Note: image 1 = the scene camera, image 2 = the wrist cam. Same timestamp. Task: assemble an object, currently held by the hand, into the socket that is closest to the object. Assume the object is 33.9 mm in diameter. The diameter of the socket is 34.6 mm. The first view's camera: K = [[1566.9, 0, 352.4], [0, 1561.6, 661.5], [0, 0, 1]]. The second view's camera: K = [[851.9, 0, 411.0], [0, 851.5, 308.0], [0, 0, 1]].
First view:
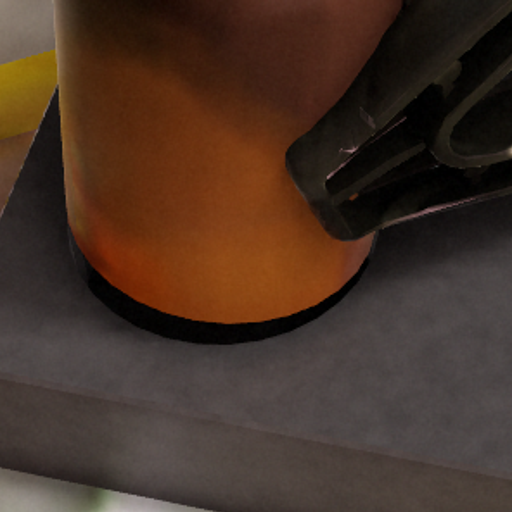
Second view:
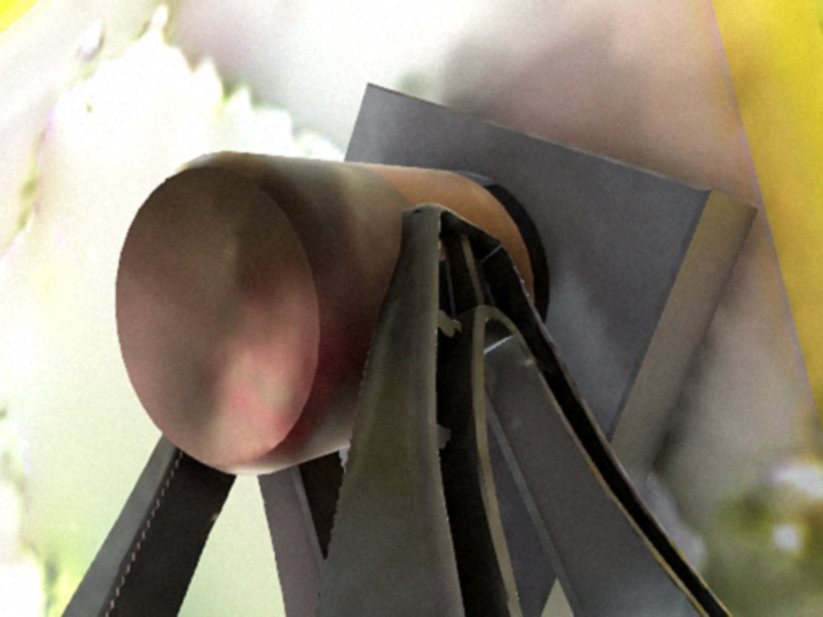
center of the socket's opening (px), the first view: [223, 219]

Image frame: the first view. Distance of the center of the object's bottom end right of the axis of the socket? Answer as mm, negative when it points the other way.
0
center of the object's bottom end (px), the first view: [223, 204]
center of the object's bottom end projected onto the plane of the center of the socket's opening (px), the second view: [437, 292]
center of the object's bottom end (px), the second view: [425, 291]

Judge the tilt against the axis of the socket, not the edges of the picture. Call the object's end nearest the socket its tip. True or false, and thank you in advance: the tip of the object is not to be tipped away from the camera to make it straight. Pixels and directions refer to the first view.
False

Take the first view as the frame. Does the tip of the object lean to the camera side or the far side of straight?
It leans to the camera side, by 2°.

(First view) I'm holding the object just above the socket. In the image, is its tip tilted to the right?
No

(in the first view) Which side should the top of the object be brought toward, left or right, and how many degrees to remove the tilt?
Left, 6°
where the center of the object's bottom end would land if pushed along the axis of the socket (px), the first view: [224, 223]
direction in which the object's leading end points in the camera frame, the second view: [0.58, -0.08, 0.81]
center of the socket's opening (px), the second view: [440, 292]
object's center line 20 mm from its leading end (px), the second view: [331, 302]
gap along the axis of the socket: 3 mm
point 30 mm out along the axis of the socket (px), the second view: [288, 279]
